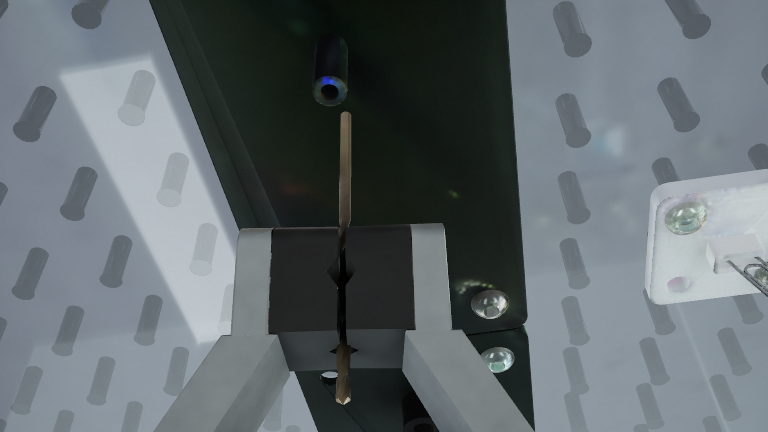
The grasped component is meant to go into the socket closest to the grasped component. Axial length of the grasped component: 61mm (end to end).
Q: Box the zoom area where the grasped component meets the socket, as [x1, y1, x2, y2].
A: [270, 60, 460, 250]
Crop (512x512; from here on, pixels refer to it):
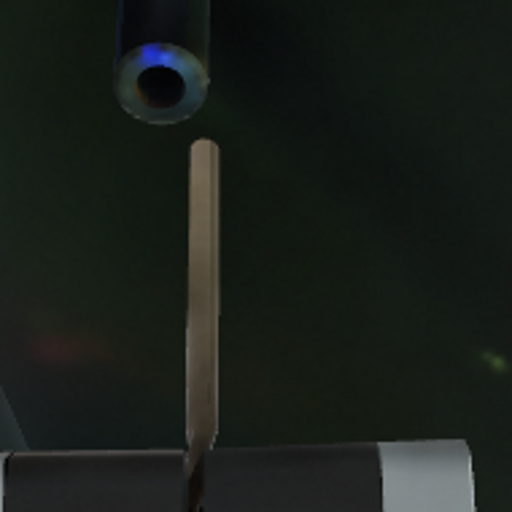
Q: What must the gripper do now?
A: Swing the grasped component's rear end 4 degrees toward the camera, pivoting on its leading end. Shift the grasped component 3 mm left. Then push it straight in.
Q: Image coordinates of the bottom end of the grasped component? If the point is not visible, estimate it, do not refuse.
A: (204, 148)
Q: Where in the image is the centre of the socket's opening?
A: (160, 87)
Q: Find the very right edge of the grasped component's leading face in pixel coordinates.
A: (219, 148)
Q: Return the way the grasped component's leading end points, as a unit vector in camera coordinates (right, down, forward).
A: [-0.03, -0.72, 0.69]
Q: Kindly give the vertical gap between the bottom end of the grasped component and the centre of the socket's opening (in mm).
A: 7 mm
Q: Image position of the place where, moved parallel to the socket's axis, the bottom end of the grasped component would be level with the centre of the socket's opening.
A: (205, 90)
